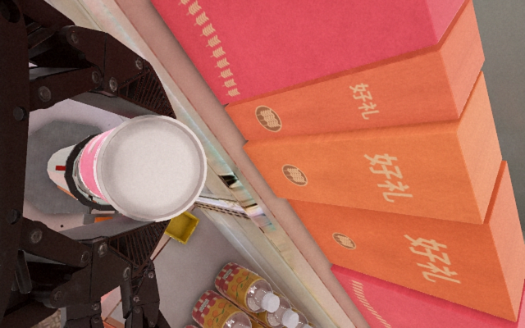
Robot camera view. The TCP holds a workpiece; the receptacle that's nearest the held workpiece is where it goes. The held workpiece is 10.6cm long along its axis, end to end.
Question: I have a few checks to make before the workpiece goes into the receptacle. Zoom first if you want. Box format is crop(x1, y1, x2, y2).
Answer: crop(0, 70, 210, 280)
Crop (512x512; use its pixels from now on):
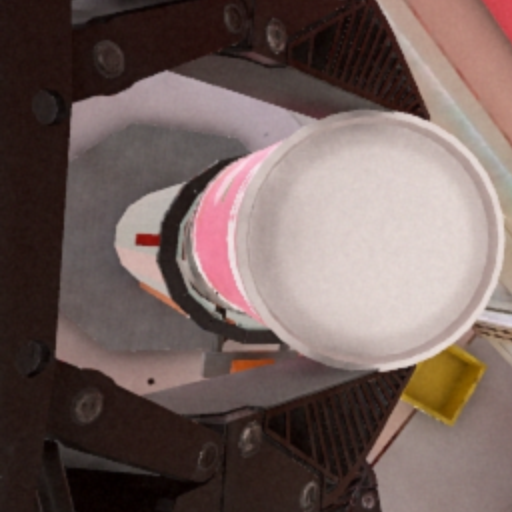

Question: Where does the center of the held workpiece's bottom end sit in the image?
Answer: (291,234)

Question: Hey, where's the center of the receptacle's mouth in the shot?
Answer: (273,248)

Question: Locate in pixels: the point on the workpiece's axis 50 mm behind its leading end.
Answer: (326,236)

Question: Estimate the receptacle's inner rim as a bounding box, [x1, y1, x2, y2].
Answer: [179, 167, 356, 328]

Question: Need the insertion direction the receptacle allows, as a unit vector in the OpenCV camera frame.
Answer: [-0.64, 0.00, 0.77]

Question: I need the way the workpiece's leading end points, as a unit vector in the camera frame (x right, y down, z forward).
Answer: [-0.60, -0.01, 0.80]

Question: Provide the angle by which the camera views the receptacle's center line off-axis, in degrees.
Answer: 13°

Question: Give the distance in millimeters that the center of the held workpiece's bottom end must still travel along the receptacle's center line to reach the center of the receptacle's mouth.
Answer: Unclear from nearly end-on: roughly 21 to 55 mm. A look from the side would help.

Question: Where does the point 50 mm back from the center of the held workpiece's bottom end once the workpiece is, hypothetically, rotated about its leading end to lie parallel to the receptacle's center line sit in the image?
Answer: (335,235)

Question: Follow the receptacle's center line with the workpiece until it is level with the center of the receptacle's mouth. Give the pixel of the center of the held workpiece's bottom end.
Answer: (262,233)

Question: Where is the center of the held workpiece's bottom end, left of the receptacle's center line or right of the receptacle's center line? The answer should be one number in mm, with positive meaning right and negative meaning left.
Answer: -4

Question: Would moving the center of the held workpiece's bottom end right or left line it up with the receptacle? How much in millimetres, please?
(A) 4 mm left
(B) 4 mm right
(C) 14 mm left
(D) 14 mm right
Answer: B

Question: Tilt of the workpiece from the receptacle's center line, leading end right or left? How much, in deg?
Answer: Right, 3°

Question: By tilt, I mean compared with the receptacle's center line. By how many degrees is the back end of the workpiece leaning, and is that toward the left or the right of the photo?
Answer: 3°, toward the left.

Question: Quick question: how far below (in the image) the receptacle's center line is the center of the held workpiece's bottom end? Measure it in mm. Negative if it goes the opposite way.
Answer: -6

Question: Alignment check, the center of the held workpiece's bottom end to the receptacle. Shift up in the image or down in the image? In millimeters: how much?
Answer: Down, 6 mm

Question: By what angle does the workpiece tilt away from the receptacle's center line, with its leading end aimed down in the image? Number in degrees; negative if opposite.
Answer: 0
